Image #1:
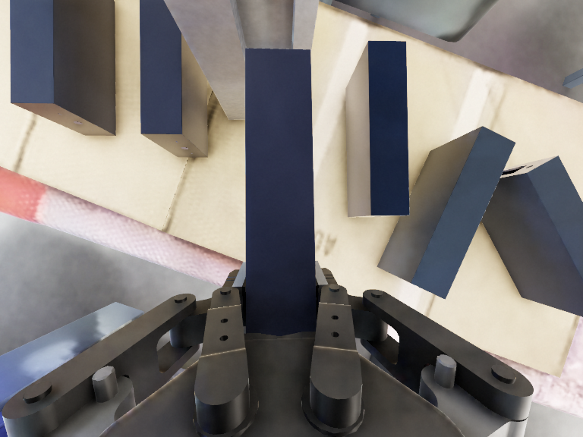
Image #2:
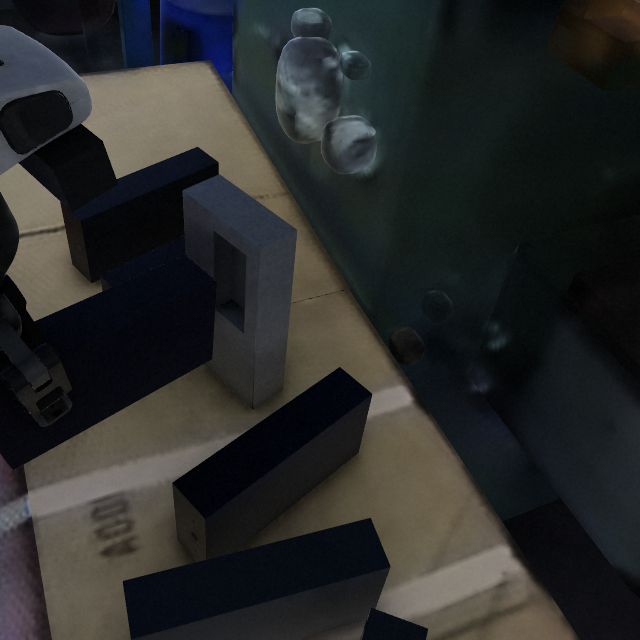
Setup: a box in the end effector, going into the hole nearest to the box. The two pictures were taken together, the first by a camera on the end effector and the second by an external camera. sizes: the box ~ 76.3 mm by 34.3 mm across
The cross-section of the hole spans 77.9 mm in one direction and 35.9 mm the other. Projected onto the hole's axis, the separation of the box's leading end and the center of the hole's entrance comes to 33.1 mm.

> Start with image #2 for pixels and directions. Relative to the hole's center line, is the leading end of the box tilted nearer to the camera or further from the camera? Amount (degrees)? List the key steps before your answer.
Leading end at (199, 308)
50 mm back along its center line: (139, 338)
If it were straight, that would be at (140, 341)
The difference has a component of 0.9 px nearer to the camera
At about 0.53 px/mm, that's 0.9 / 0.53 = 1.7 mm
Its rear end leans asin(1.7 / 50) = 2° that way, so its leading end points further from the camera
Answer: 2° further
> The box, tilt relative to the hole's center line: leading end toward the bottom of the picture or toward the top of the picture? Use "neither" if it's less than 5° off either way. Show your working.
Leading end at (199, 308)
50 mm back along its center line: (139, 338)
If it were straight, that would be at (140, 341)
The difference has a component of 2.6 px toward the top of the picture
At about 1.5 px/mm, that's 2.6 / 1.5 = 1.7 mm
Its rear end leans asin(1.7 / 50) = 2° that way, so its leading end points toward the bottom of the picture
Answer: neither
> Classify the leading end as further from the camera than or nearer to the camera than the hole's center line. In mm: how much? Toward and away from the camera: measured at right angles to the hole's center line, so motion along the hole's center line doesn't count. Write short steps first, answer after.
Image #2: leading end at (199, 308), hole at (229, 283)
Image #1: leading end at (278, 91), hole at (266, 43)
Let g be the gap along the axis, d the offset away from image #2's camera, and s the offset downward in image #2
s ≈ 5.4 mm
In image #2 it looks 26.8 mm out along the axis: 0.88 g + 0.47 d = 26.8
In image #1 it looks 7.2 mm across the axis (right is positive): -0.59 d + 0.8 s = 7.2
Solving: g = 33.1 mm, d = -4.9 mm
Answer: 4.9 mm nearer
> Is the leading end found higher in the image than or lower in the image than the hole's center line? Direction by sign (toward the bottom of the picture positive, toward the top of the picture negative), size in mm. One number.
5.4
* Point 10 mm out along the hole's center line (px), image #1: (267, 58)
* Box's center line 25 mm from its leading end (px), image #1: (278, 127)
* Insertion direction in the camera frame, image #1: [-0.02, -1.00, 0.02]
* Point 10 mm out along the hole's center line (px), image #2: (218, 289)
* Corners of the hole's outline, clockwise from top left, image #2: (213, 230), (246, 255), (244, 333), (214, 308)
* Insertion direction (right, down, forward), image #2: [0.71, -0.45, 0.55]
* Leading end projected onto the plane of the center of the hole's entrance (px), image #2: (235, 288)
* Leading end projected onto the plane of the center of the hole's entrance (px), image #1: (277, 43)
